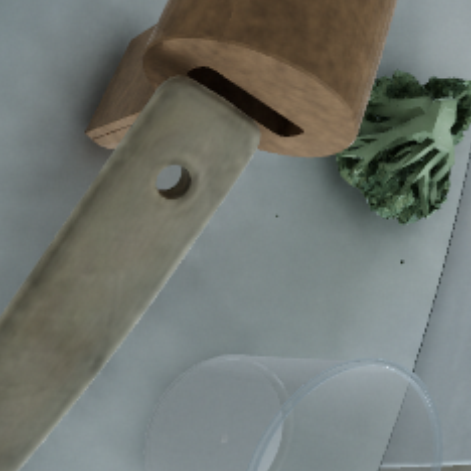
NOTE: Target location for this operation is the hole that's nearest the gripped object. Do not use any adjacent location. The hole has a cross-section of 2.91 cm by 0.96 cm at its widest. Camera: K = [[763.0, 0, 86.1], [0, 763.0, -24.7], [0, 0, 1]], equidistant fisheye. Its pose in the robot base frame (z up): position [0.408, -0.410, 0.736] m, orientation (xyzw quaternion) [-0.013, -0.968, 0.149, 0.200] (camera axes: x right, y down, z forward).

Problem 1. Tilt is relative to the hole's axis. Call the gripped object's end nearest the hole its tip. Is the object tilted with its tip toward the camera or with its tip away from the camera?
It's tilted 21° with its tip toward the camera.
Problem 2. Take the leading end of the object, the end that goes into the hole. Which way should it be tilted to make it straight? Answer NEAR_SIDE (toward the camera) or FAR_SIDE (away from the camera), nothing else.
FAR_SIDE
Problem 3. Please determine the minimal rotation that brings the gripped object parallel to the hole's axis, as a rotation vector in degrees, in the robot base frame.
[20, -13, 0]
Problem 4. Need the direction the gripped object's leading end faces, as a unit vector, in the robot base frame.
[-0.50, -0.76, 0.41]
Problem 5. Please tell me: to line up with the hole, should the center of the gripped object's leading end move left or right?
right
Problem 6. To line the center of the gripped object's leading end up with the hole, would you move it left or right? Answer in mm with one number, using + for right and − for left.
5.1
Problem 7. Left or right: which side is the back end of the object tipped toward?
Left
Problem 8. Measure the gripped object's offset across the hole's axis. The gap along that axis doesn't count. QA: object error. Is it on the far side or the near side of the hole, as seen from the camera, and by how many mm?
Near side, 3.3 mm
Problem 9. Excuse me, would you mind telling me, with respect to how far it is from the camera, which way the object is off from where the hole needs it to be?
Too near the camera
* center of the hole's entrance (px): [246, 103]
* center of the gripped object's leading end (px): [223, 97]
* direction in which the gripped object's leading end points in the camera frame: [0.56, -0.83, 0.06]
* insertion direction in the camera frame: [0.43, -0.78, 0.45]
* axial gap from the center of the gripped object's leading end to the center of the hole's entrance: 2.2 mm
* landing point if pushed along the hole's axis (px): [226, 88]
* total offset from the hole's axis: 6.0 mm
